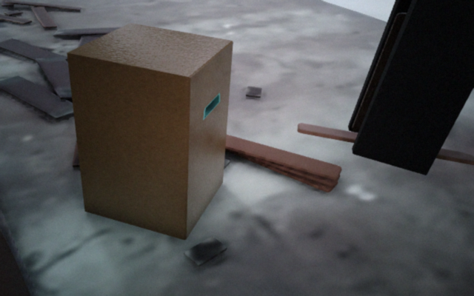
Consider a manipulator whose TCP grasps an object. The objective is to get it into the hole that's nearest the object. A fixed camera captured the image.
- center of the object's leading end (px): (297, 126)
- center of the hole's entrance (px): (212, 105)
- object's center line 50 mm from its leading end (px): (435, 152)
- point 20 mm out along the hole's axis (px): (264, 116)
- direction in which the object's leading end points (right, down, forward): [-0.98, -0.19, 0.08]
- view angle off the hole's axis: 72 degrees
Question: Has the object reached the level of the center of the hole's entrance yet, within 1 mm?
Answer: no
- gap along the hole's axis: 31.7 mm
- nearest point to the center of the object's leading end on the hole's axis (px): (296, 123)
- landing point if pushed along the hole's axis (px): (217, 109)
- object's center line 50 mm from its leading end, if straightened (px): (440, 157)
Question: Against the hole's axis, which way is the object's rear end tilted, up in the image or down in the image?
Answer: up
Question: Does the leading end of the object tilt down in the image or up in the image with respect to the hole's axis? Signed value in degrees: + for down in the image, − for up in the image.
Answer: 2
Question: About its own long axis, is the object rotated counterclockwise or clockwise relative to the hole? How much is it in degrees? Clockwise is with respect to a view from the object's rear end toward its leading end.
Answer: clockwise, 13 degrees
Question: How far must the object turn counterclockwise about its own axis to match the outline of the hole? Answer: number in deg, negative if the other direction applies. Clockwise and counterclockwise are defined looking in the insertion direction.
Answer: 13
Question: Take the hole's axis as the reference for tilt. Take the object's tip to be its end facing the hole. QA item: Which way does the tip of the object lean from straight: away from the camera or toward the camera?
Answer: The tip leans 9° toward the camera.
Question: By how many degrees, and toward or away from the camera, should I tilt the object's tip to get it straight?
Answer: 9 degrees, away from the camera.
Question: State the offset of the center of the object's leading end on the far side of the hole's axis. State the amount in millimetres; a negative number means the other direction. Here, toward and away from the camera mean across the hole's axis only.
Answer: 7.1
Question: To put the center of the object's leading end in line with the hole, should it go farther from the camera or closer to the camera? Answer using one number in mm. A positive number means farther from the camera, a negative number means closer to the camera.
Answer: -7.1
